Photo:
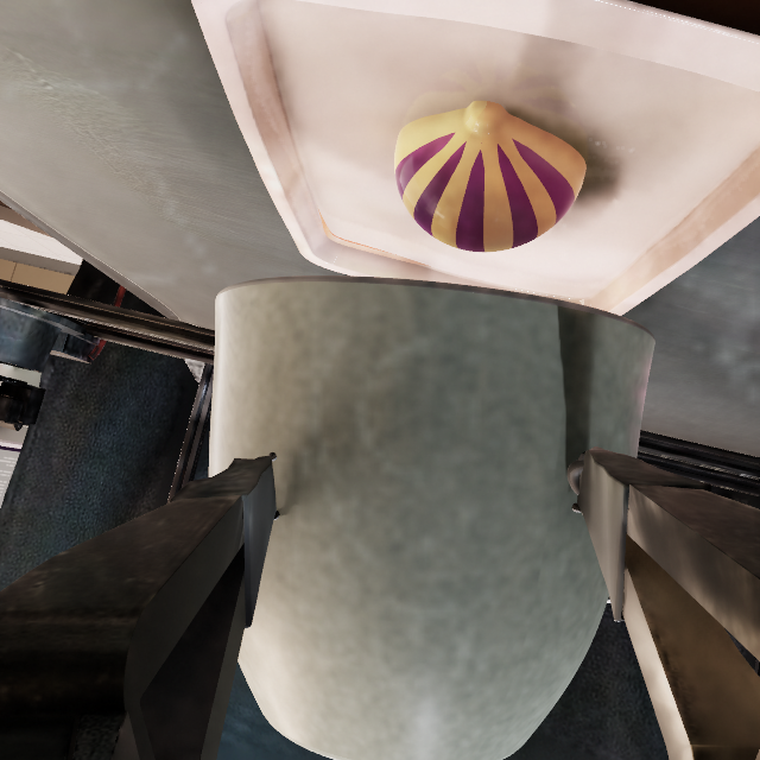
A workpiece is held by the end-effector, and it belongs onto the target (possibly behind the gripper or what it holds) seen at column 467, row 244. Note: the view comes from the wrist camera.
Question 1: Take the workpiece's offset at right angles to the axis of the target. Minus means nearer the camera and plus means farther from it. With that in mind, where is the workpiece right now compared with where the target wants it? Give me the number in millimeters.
+3.2 mm

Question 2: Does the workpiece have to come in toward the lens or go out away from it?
in

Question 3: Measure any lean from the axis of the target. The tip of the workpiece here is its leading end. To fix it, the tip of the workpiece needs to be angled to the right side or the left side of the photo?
It needs to be angled to the right side.

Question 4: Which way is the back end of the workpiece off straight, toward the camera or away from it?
Away from the camera, by 4°.

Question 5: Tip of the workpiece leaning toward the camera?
Yes

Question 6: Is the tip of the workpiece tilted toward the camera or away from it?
toward

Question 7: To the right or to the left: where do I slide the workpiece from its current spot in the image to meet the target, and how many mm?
To the right, 5.3 mm
